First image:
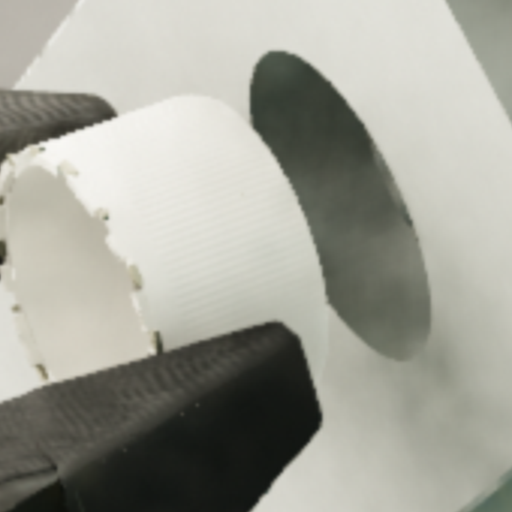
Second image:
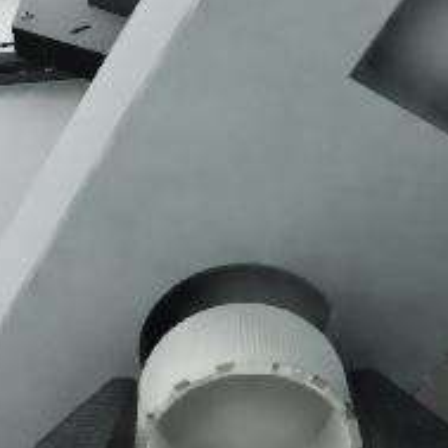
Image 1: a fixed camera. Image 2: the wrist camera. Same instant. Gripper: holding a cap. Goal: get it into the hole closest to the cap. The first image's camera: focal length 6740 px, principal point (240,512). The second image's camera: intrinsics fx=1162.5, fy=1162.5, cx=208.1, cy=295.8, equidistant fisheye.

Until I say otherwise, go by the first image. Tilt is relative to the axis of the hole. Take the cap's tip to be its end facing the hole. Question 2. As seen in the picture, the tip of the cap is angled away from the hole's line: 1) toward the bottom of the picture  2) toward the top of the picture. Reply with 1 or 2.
1
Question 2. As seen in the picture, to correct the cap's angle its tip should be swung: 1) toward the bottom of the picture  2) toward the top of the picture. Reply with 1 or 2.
2
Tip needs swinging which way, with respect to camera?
Toward the camera.
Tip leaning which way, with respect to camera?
Away from the camera.
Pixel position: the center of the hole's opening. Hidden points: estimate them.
(339,206)
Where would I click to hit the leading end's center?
(249,245)
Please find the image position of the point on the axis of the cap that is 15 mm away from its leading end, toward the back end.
(105,299)
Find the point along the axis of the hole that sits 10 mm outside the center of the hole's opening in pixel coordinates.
(245,251)
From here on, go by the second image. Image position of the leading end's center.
(242,388)
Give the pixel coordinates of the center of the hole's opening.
(240,349)
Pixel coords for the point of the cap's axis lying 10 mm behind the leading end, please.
(245,427)
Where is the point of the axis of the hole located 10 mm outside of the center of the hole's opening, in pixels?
(245,390)
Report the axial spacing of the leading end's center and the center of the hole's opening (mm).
9.3 mm
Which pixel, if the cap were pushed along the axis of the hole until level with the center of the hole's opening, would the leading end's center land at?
(237,350)
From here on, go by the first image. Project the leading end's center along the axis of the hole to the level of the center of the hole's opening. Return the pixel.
(336,204)
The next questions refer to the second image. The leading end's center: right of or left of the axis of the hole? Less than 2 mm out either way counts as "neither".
neither
